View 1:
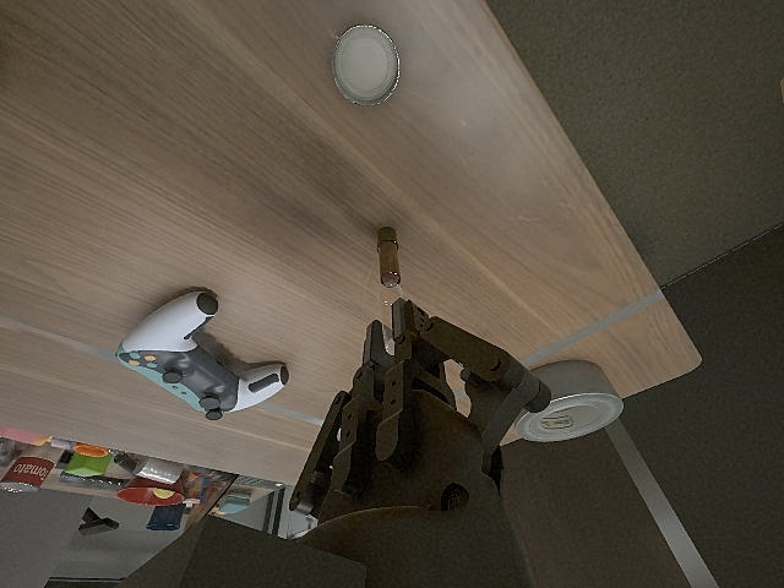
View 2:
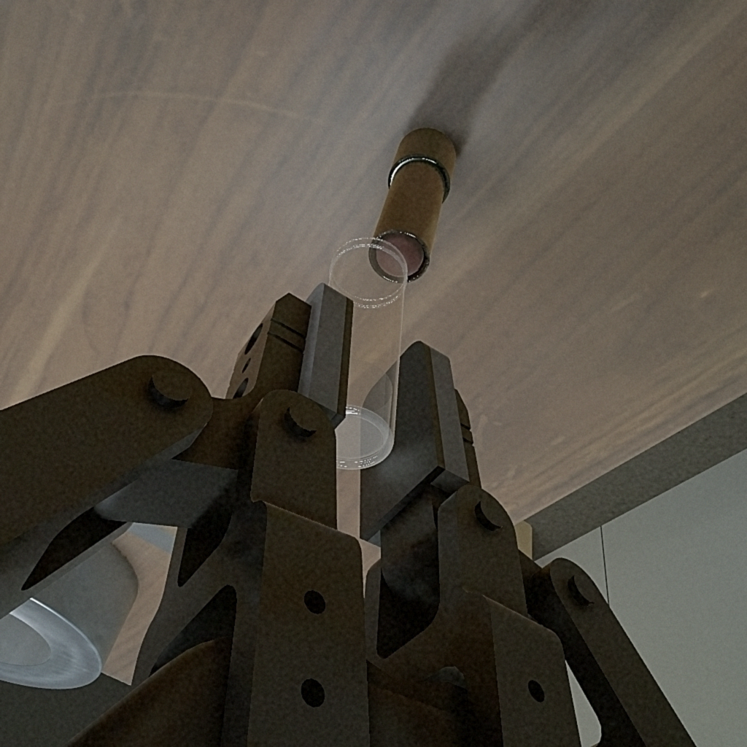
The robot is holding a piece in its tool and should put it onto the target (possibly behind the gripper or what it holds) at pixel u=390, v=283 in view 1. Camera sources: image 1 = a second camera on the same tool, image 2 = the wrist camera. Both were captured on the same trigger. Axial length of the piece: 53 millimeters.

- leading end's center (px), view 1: (389, 292)
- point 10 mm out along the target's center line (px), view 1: (391, 292)
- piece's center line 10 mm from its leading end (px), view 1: (391, 301)
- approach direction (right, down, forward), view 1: [-0.06, -0.68, 0.73]
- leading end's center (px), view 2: (369, 269)
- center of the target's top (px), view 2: (396, 264)
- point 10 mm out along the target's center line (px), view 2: (390, 288)
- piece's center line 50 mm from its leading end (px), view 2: (347, 430)
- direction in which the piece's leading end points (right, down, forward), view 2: [0.07, -0.70, 0.72]
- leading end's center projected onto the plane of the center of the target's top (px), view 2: (371, 261)
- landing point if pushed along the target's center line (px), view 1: (389, 289)
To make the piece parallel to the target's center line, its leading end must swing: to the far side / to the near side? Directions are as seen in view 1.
near side
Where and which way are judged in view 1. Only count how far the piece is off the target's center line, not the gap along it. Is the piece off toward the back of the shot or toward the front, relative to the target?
Toward the back
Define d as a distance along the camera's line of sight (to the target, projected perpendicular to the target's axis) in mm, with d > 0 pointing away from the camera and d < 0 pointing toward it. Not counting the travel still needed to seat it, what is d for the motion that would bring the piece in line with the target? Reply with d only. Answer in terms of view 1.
-5.9
